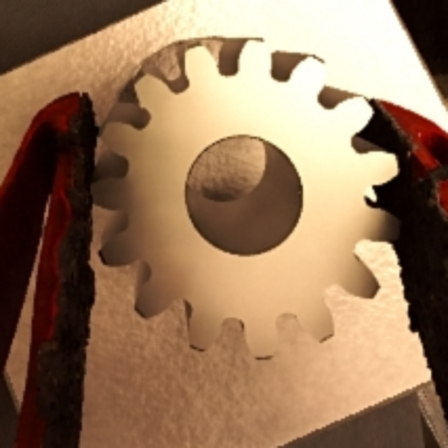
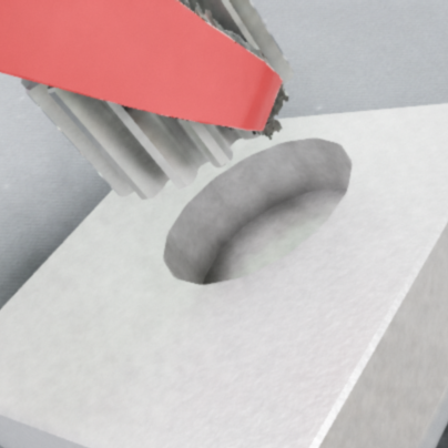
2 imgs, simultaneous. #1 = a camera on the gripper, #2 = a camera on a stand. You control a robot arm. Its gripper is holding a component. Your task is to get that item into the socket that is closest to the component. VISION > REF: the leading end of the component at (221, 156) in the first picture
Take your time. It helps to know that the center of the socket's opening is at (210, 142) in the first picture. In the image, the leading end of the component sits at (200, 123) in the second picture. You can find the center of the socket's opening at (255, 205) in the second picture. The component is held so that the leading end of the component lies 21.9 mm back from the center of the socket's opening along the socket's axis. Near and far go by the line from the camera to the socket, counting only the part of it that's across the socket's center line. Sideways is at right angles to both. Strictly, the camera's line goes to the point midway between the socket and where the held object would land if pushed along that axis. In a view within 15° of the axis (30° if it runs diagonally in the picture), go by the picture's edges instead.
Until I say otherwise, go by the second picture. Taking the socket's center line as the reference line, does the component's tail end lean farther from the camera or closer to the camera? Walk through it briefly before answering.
If it were straight, the component would be seen about 69° from end-on
It's seen about 67° from end-on
Its tail end leans 69 - 67 = 2° closer to the camera, so its leading end points farther from the camera
Final answer: closer
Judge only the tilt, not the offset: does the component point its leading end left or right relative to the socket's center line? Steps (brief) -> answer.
Leading end at (200, 123)
10 mm back along its center line: (170, 82)
If it were straight, that would be at (172, 80)
The difference has a component of 2.8 px left
At about 5.35 px/mm, that's 2.8 / 5.35 = 0.5 mm
Its tail end leans asin(0.5 / 10) = 3° that way, so its leading end points right
Final answer: right
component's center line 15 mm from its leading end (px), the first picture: (233, 177)
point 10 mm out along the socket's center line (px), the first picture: (214, 148)
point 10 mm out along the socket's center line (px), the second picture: (231, 169)
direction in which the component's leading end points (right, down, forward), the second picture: [0.46, 0.65, 0.61]
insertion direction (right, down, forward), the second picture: [0.43, 0.69, 0.59]
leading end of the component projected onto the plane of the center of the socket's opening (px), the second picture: (255, 206)
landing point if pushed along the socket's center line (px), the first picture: (212, 142)
